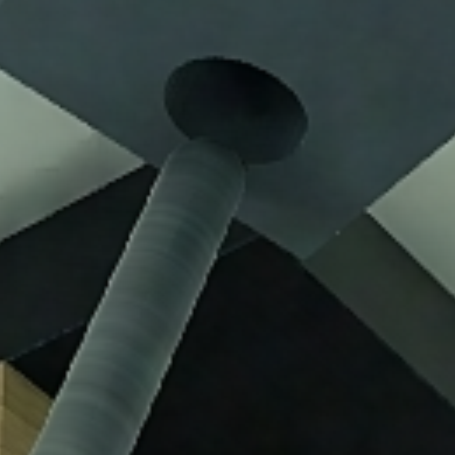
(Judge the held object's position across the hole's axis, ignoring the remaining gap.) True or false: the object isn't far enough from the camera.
False
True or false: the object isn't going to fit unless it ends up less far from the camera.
True
